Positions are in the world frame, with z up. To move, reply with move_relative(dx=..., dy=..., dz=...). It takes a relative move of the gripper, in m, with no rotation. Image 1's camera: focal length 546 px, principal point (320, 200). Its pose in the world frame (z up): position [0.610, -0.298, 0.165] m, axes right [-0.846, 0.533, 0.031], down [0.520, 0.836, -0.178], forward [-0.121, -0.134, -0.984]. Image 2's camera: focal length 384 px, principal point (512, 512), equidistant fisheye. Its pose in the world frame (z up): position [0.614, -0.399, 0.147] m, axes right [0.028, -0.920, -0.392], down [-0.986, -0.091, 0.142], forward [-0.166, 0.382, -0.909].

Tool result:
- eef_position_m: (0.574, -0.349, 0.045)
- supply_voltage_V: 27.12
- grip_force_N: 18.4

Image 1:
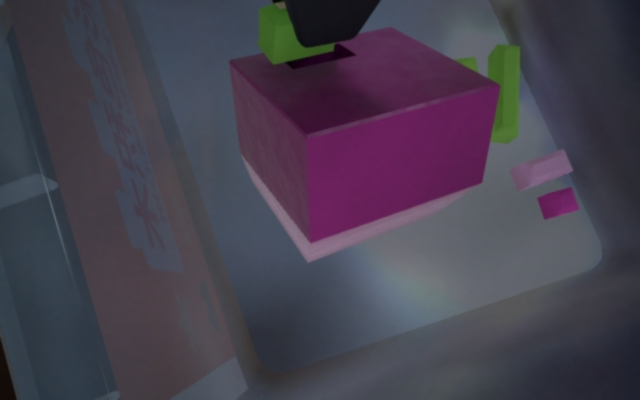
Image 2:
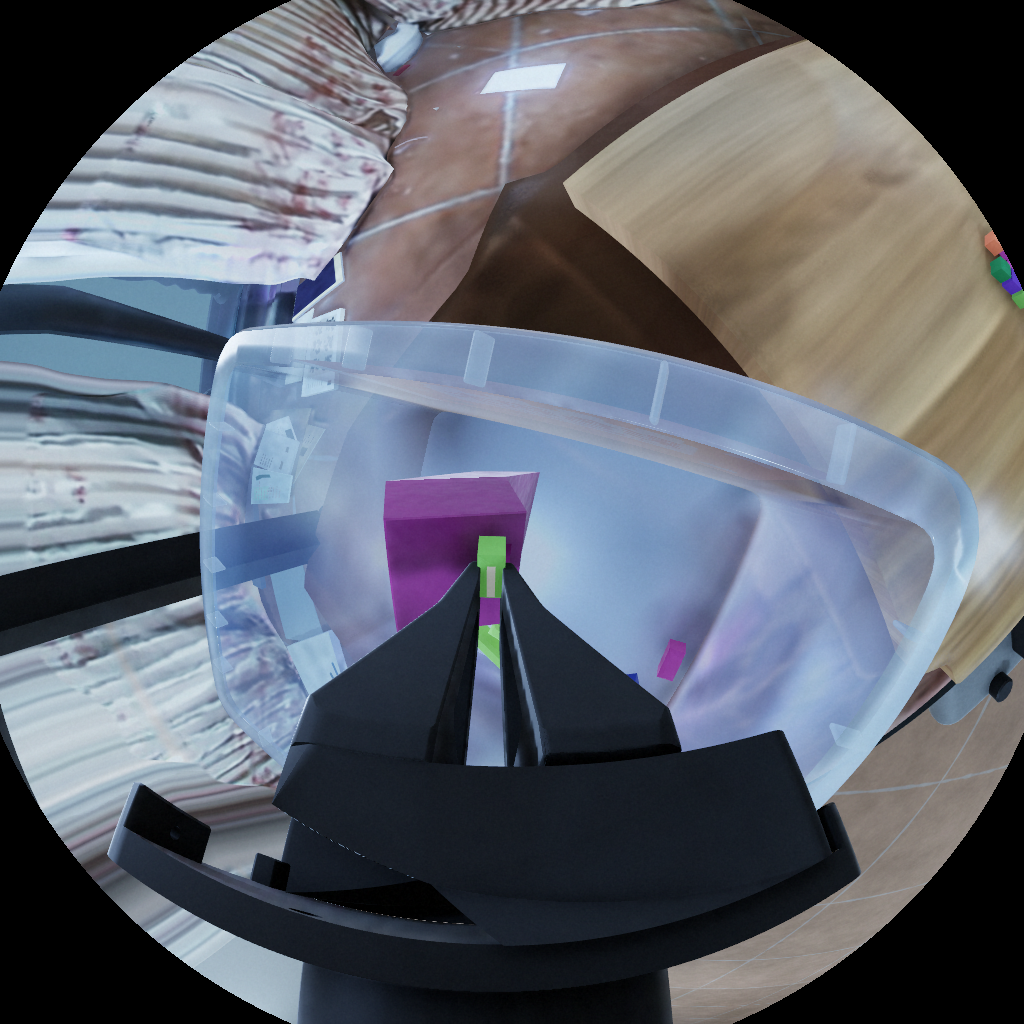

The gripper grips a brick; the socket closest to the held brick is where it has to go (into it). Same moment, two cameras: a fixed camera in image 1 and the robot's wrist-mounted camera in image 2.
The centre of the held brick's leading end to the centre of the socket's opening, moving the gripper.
move_relative(dx=-0.005, dy=0.002, dz=-0.006)
